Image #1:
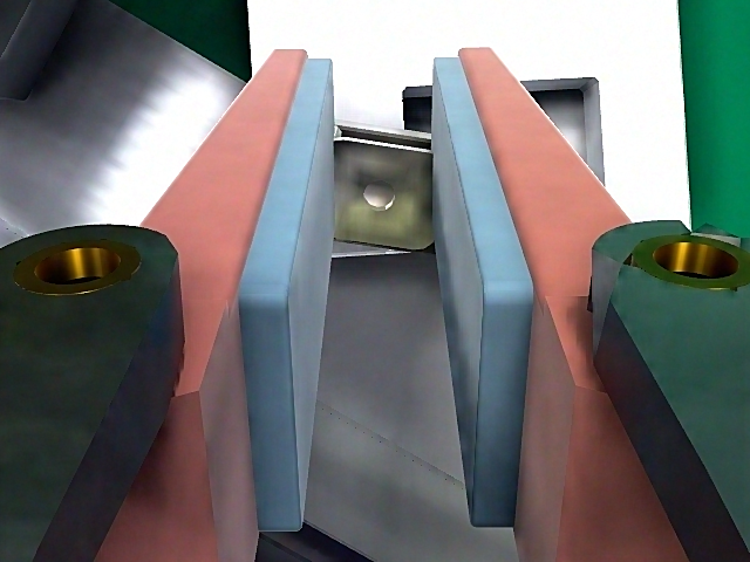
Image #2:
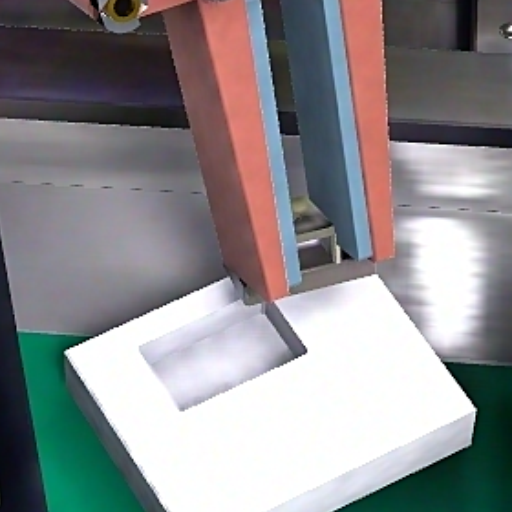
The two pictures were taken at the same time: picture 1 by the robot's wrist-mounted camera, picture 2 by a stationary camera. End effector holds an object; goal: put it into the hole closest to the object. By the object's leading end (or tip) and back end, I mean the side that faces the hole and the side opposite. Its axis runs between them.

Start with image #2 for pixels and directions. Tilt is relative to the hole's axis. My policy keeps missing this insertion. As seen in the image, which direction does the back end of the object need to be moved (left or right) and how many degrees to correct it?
Right, 6 degrees
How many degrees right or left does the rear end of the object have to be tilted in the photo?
6° right.
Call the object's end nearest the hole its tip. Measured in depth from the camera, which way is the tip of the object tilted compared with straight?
Toward the camera
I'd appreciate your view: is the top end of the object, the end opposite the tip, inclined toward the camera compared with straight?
No
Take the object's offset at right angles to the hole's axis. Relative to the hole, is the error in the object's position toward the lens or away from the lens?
Away from the lens
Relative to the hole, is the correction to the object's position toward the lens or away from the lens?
Toward the lens
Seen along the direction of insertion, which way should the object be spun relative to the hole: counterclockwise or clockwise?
It should be spun counterclockwise.
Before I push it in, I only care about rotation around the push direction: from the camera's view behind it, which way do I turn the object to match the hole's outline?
Counterclockwise
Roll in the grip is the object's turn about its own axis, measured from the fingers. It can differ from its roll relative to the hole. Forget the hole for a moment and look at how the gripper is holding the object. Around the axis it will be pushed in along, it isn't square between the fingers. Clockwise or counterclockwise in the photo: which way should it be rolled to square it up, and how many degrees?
counterclockwise, 9 degrees
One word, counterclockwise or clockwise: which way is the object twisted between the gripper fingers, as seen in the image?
clockwise
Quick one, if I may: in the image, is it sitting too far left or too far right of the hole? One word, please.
right
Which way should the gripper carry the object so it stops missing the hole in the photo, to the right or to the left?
It should carry it to the left.
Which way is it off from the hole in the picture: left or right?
Right
